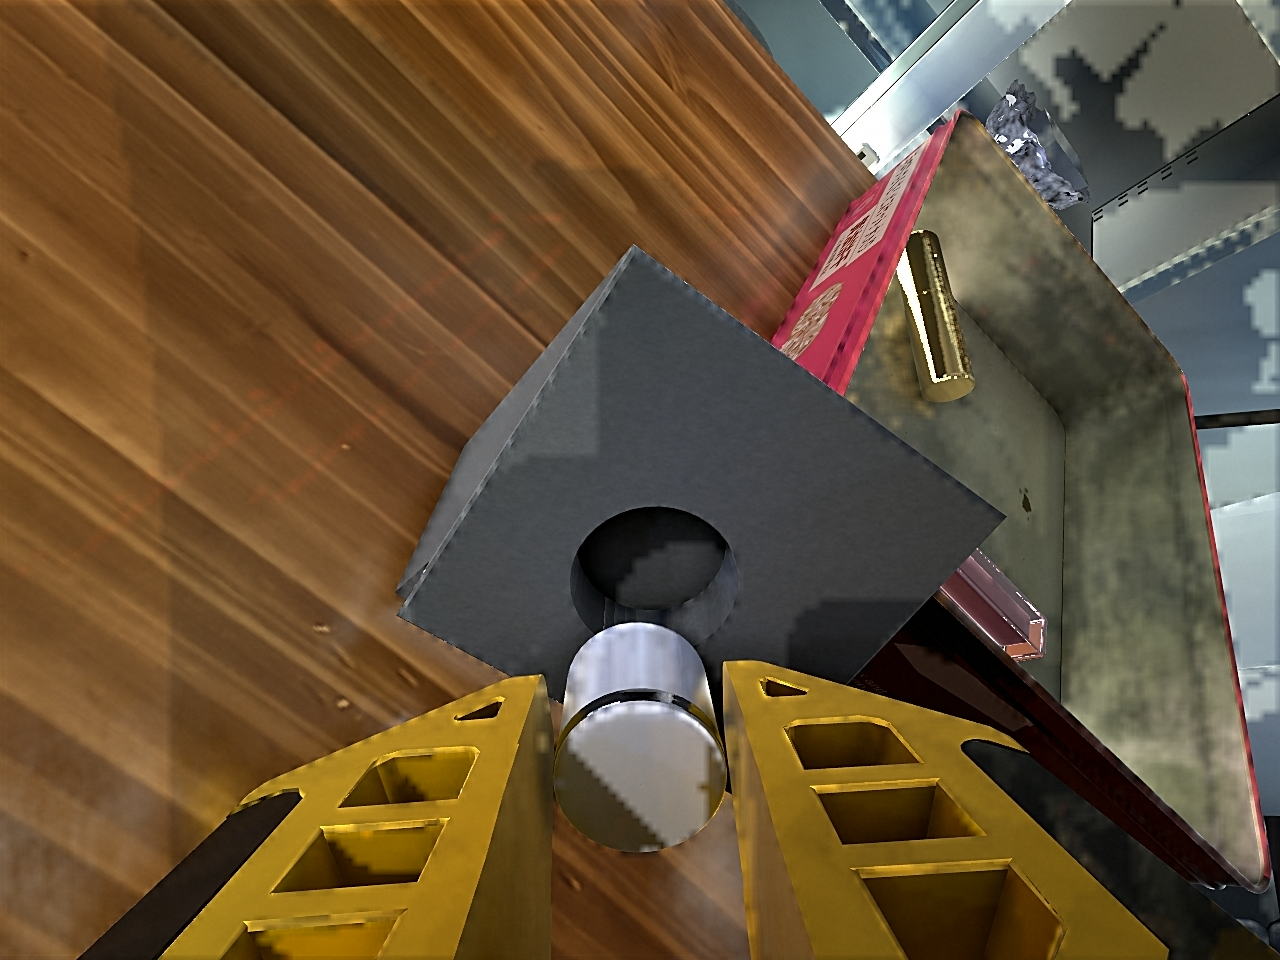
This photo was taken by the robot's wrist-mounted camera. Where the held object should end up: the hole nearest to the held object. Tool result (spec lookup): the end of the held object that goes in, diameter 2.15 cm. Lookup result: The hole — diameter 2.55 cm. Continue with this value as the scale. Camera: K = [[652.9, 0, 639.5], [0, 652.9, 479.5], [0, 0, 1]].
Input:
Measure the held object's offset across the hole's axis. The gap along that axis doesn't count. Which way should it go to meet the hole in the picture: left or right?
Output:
Right
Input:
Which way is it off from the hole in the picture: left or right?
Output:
Left
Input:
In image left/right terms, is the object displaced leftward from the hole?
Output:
Yes
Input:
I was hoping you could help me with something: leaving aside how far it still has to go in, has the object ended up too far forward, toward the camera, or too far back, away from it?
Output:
back
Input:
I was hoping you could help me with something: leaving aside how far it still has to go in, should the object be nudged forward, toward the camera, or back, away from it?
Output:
forward
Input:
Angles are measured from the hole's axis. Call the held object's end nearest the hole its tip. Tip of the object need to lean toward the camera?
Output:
Yes
